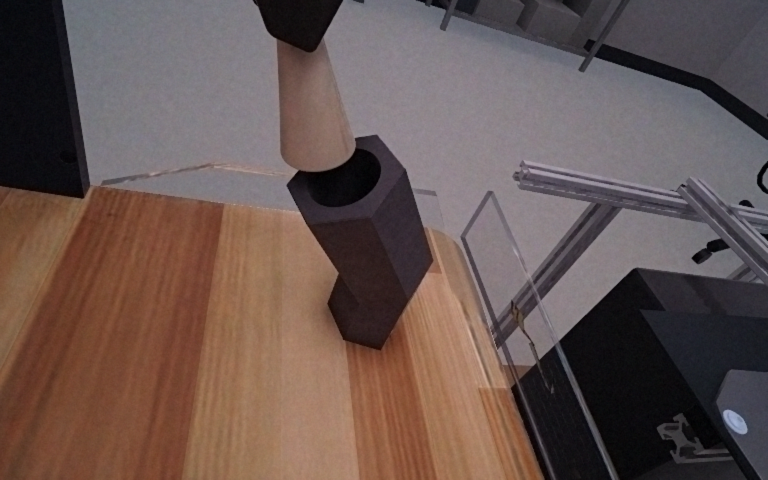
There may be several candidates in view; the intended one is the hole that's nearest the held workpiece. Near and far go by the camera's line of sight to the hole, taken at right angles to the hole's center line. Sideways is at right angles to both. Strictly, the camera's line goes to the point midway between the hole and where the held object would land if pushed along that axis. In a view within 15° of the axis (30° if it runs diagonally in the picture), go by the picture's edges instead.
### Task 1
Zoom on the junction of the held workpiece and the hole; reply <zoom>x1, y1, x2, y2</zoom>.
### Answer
<zoom>210, 10, 430, 230</zoom>
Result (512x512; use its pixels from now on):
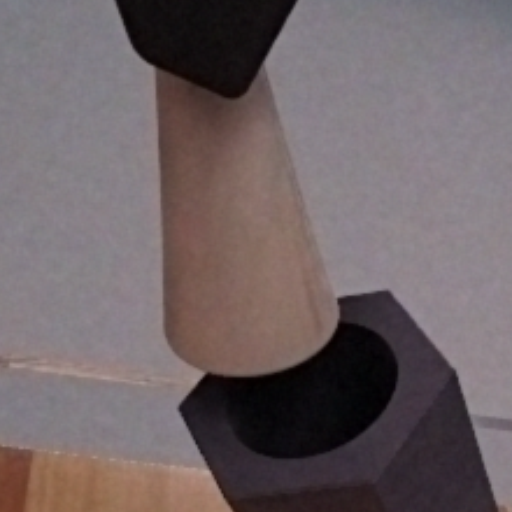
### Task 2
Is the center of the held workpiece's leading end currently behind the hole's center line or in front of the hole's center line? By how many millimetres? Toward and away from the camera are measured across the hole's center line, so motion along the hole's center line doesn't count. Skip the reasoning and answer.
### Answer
behind, 10.3 mm
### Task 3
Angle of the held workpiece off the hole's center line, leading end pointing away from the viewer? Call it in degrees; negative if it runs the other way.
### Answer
-0.6
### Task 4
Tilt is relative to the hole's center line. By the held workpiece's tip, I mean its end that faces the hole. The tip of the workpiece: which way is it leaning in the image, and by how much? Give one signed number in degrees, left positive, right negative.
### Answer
14.1°
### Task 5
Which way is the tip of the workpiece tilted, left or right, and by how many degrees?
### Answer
Left, 14.1 degrees
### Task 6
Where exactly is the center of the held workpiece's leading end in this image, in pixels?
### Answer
(252, 322)
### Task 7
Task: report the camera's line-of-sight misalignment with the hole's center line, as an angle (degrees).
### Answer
46.7°
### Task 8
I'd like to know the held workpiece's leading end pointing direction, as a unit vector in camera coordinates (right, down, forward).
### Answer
[0.02, 0.65, 0.76]
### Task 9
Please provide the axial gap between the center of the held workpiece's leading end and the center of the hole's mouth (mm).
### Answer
6.4 mm
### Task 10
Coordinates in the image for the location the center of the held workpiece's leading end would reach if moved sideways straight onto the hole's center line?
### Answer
(295, 355)
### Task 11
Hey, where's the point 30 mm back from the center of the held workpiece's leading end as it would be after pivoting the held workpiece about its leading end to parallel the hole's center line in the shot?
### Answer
(160, 140)
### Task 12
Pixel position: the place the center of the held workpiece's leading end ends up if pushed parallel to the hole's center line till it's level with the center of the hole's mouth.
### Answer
(268, 353)
